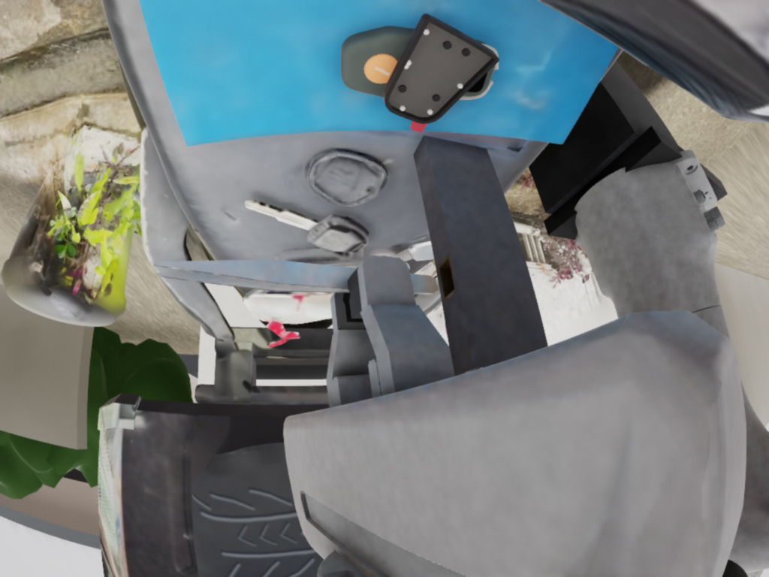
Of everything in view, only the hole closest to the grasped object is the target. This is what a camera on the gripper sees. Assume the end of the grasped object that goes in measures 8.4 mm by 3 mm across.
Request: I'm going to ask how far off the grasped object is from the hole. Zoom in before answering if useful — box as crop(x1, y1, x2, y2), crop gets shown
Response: crop(400, 240, 500, 340)
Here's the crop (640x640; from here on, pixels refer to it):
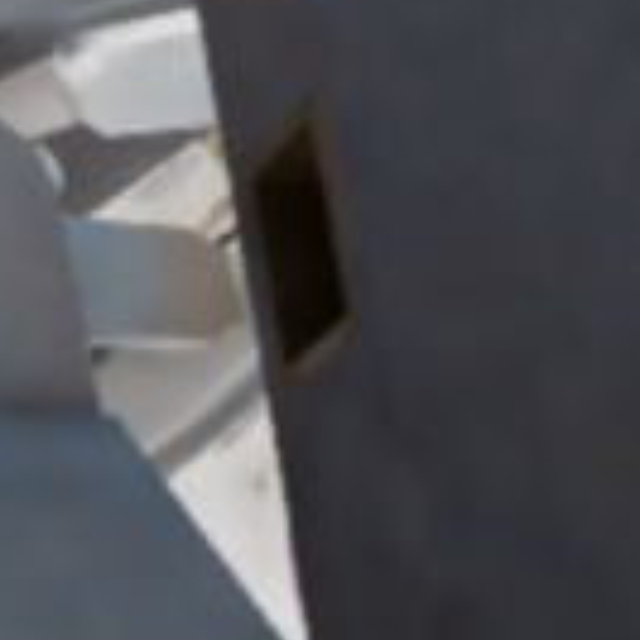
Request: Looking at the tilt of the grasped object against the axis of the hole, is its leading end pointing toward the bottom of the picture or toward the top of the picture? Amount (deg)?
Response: Down, 1°
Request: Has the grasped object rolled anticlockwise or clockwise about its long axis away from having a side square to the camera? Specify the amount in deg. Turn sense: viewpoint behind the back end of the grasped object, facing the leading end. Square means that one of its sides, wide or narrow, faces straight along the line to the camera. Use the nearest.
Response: Anticlockwise, 25°
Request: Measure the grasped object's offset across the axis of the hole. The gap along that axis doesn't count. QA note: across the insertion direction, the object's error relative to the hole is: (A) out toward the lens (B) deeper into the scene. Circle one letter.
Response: B
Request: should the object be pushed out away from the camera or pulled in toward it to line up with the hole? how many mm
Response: pulled in toward the camera, 5.0 mm
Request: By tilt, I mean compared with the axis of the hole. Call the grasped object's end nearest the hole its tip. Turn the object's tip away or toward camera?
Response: toward
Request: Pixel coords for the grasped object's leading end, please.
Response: (229, 290)
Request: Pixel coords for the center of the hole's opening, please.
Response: (297, 244)
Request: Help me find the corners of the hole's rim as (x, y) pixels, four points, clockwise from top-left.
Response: (308, 117), (347, 315), (286, 369), (251, 179)
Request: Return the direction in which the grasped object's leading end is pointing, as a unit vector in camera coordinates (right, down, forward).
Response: [0.88, 0.05, 0.47]
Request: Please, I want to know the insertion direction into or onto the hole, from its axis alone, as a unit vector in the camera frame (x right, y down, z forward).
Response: [0.95, 0.04, 0.31]
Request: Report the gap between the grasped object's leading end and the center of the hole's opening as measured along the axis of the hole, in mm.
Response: 2.3 mm
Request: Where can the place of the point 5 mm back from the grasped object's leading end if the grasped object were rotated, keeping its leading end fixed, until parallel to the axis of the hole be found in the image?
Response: (160, 287)
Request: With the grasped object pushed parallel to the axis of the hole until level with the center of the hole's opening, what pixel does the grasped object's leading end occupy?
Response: (260, 292)
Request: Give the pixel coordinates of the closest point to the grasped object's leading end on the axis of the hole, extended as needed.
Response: (266, 242)
